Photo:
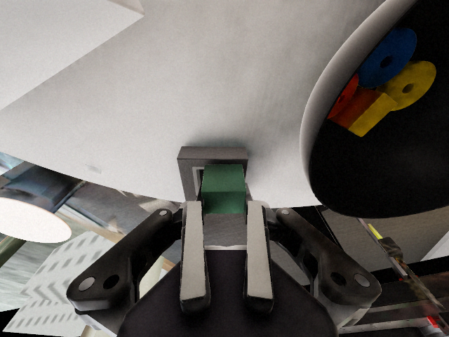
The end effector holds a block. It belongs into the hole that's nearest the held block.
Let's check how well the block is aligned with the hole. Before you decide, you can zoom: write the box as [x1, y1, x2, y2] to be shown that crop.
[170, 120, 280, 230]
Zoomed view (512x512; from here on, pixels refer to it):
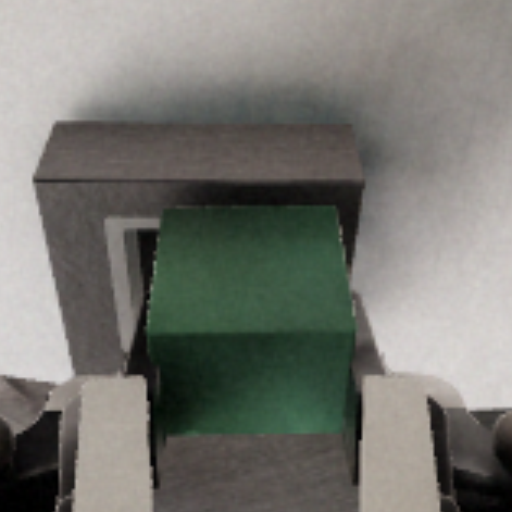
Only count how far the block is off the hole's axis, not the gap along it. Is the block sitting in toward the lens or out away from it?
in
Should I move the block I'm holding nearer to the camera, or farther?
I should move it farther.
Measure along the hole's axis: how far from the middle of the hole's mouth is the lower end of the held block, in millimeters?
0.9 mm
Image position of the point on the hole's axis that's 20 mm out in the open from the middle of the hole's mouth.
[218, 355]
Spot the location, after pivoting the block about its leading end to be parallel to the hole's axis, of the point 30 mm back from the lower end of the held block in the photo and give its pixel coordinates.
[251, 361]
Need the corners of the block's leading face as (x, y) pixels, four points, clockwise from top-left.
[161, 205], [336, 203], [327, 305], [172, 307]
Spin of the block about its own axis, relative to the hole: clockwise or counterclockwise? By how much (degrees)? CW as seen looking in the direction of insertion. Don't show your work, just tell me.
counterclockwise, 2°
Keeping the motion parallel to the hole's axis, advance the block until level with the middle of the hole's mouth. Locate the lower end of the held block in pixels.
[249, 256]
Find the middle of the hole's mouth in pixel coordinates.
[220, 290]
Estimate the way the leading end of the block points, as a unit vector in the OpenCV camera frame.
[-0.02, -0.64, 0.77]
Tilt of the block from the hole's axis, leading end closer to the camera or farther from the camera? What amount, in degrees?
closer, 1°
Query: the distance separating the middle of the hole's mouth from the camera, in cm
16.8 cm
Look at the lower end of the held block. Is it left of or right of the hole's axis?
right
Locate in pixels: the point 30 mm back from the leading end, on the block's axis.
[251, 363]
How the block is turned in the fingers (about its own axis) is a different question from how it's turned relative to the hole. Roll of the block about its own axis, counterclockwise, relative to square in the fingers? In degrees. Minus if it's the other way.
1
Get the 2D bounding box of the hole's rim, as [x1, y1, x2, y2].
[122, 228, 316, 343]
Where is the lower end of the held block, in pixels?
[249, 258]
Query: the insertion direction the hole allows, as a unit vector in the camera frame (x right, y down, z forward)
[-0.02, -0.62, 0.78]
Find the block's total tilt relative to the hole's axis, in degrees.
1°
